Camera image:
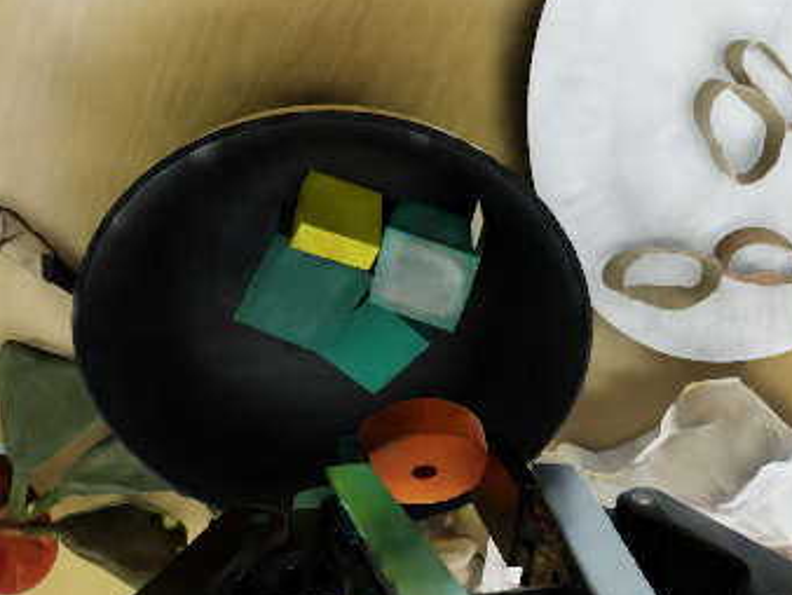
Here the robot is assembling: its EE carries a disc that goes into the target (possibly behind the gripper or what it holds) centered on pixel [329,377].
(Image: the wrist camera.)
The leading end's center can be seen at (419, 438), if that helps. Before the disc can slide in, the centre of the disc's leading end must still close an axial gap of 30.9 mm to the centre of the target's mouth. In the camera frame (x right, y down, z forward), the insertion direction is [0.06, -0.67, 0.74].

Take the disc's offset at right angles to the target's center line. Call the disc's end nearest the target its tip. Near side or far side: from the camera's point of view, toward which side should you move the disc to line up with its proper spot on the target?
Far side
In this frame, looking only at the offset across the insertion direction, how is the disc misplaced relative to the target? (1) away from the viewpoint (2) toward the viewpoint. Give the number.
2
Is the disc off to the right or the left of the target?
It's off to the right.
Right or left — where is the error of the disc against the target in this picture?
Right
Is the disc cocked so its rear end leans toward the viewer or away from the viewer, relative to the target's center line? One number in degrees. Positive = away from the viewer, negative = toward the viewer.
9
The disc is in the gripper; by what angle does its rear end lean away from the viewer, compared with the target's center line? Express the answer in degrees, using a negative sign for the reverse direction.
9
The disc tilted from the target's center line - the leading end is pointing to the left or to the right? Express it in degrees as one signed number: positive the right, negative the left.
0
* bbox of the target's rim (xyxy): [77, 119, 582, 529]
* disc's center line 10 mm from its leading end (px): (422, 468)
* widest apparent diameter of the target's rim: 505 px
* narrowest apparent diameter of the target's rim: 409 px
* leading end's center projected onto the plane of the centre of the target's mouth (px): (410, 367)
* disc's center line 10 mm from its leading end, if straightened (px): (422, 464)
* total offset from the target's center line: 26 mm
